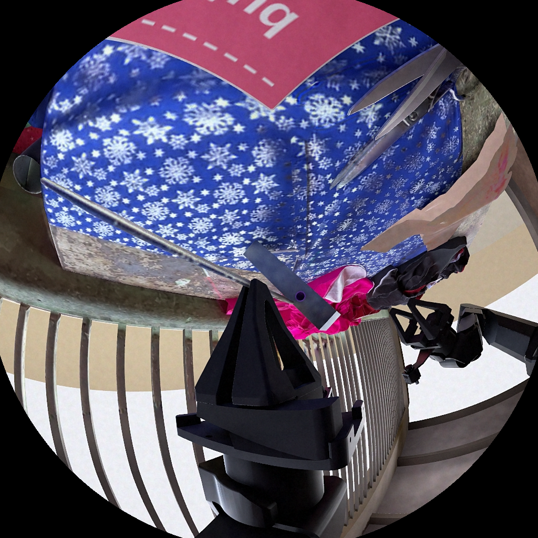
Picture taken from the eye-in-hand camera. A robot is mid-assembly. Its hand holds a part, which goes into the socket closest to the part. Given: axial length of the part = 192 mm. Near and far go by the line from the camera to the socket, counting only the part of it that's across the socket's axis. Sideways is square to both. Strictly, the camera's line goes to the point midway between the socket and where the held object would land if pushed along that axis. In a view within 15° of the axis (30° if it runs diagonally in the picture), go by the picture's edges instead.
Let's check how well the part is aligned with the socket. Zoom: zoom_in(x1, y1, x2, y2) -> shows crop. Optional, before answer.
zoom_in(250, 250, 350, 350)
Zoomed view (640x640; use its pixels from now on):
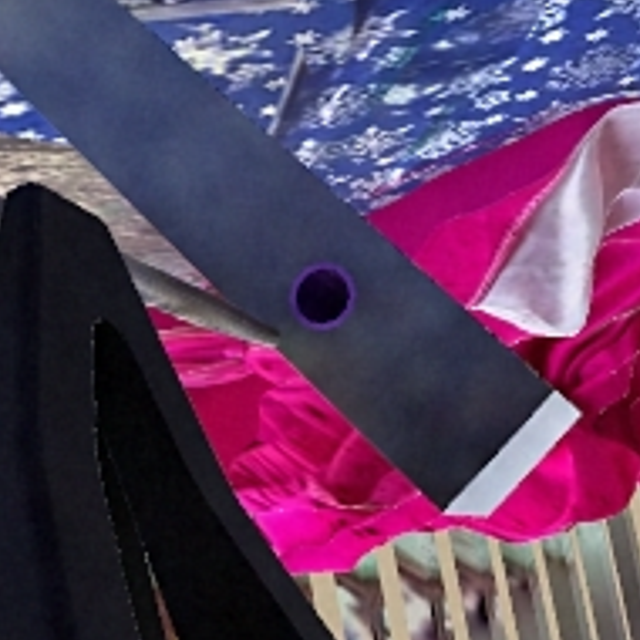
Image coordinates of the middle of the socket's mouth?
(322, 296)
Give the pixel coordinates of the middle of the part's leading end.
(274, 339)
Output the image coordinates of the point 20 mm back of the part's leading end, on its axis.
(209, 311)
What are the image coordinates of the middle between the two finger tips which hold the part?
(35, 210)
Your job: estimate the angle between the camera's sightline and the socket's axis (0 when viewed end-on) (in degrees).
20
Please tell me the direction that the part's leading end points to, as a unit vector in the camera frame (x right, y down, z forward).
[0.53, 0.33, 0.78]
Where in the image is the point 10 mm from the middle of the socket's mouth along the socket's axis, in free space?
(300, 282)
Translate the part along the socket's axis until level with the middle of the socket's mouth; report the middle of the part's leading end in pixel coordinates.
(275, 339)
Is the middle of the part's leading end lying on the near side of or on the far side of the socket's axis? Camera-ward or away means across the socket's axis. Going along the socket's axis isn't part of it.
Far side
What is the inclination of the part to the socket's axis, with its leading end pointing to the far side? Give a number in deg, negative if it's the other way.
-6
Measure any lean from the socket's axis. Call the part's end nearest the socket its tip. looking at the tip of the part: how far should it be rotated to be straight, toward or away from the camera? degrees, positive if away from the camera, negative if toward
+6°
